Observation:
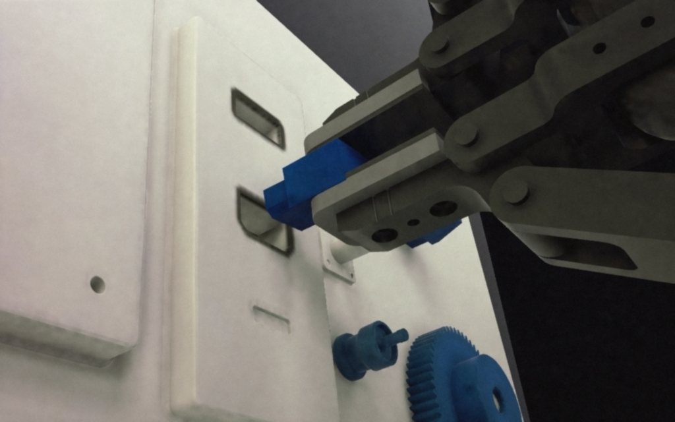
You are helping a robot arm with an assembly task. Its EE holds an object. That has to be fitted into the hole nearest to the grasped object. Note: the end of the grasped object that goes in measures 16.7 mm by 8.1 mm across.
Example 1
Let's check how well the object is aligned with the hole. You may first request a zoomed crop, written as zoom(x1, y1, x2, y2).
zoom(190, 160, 330, 300)
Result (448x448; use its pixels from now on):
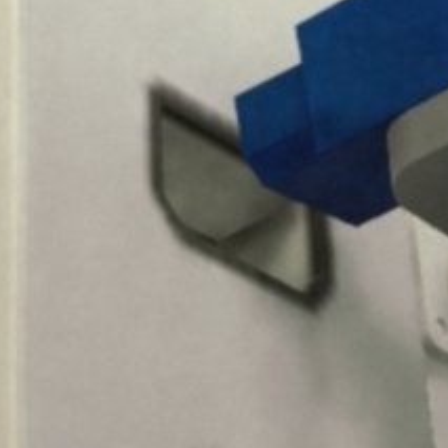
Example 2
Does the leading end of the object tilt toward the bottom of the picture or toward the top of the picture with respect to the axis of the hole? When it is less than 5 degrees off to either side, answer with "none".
none
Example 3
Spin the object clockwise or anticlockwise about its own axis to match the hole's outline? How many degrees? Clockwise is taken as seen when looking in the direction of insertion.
7 degrees clockwise
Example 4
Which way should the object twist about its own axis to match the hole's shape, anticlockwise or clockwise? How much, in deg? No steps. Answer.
7 degrees clockwise
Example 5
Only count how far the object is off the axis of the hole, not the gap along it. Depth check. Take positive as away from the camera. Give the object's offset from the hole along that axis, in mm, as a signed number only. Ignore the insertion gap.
+3.2
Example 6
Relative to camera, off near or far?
Far
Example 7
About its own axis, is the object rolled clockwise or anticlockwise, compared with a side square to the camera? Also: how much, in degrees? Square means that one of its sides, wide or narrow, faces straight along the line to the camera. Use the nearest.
33 degrees clockwise
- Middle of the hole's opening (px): [244, 204]
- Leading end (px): [303, 167]
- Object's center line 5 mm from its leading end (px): [349, 143]
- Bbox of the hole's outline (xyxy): [162, 105, 321, 290]
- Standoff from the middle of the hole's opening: 4.8 mm
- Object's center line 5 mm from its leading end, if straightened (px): [349, 142]
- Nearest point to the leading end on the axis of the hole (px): [288, 181]
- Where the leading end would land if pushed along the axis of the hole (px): [259, 190]
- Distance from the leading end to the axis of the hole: 3.2 mm
